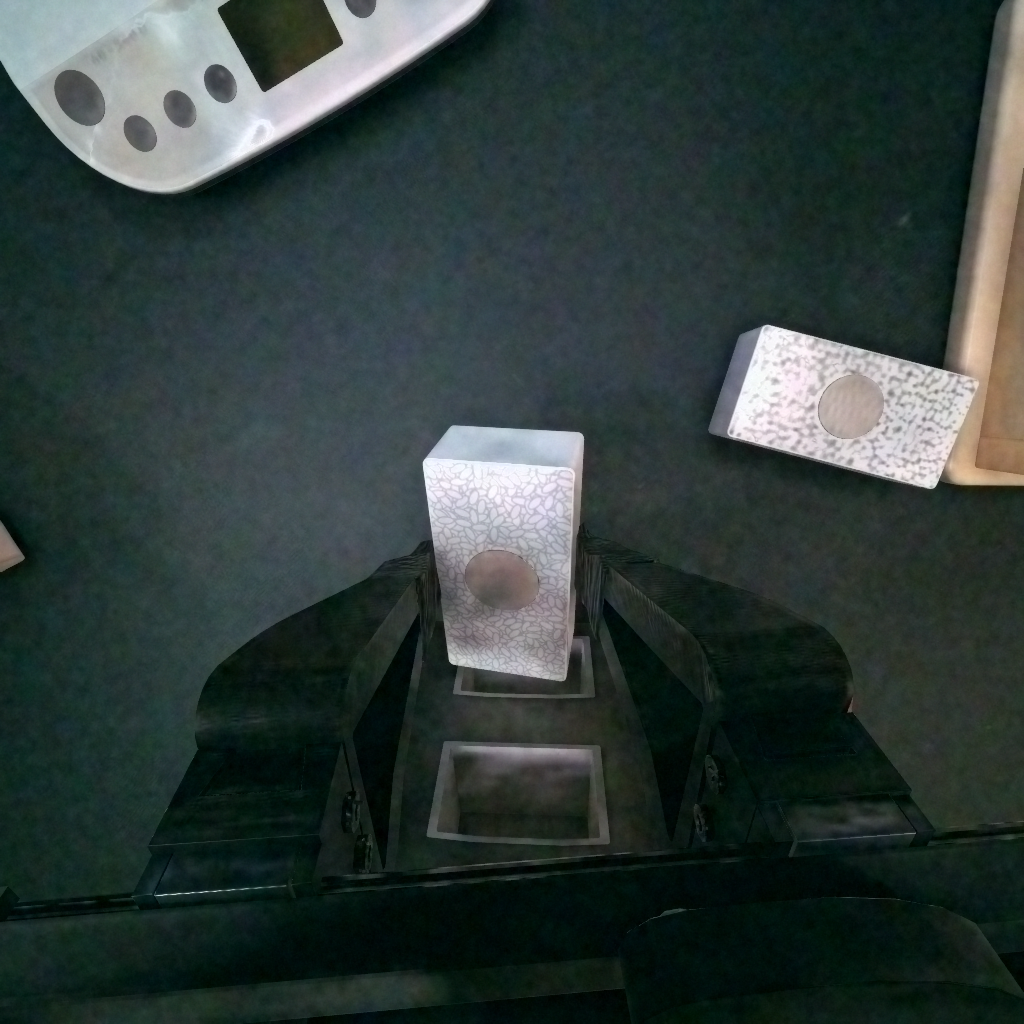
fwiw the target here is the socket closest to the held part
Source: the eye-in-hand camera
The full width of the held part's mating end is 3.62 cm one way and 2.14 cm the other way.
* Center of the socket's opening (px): x=524, y=664
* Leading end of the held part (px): x=513, y=648
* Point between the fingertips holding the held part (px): x=505, y=546
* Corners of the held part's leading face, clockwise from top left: x=468, y=618, x=573, y=632, x=565, y=682, x=449, y=665
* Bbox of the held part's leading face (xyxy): [449, 618, 573, 682]
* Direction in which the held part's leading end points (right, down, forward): [0.03, 0.85, 0.53]
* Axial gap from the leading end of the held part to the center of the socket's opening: 4 mm
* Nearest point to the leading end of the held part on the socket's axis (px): x=524, y=654
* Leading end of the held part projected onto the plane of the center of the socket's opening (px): x=513, y=658
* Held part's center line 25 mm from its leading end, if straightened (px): x=511, y=585

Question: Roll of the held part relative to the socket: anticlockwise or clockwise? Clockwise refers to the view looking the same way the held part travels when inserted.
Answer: Clockwise

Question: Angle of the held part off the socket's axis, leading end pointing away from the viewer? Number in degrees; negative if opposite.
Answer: 1

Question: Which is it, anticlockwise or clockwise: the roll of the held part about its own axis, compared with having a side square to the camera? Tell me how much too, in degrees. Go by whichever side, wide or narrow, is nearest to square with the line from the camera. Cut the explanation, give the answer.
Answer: 14° clockwise

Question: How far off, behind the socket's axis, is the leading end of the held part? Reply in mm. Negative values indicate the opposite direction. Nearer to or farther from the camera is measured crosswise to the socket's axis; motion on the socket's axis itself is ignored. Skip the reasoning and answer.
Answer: 3

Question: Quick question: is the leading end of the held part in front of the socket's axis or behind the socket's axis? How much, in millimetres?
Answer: 3 mm behind
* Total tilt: 1°
